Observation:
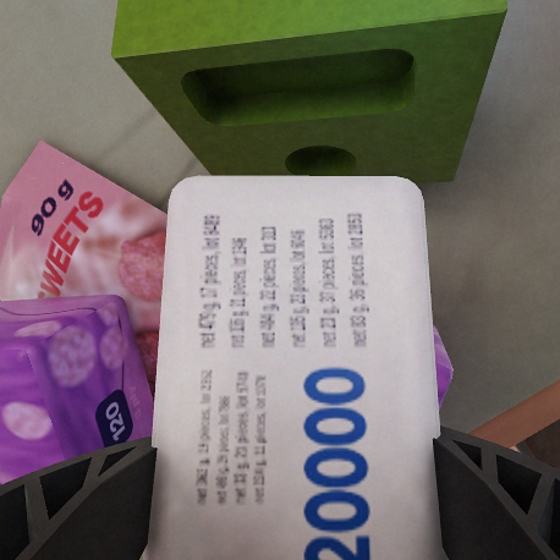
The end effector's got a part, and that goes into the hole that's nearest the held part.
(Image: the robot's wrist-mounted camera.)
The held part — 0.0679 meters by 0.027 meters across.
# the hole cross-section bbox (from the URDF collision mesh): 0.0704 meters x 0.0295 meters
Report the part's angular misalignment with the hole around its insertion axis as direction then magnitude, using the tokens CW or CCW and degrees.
CW 11
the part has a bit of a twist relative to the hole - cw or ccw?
cw
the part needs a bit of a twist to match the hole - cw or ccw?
ccw
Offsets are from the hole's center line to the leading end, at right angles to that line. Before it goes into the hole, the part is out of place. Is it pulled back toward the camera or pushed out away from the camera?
Pulled back
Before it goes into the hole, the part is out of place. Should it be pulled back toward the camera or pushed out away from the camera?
Pushed out
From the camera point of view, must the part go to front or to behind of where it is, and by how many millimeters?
To behind, 4 mm
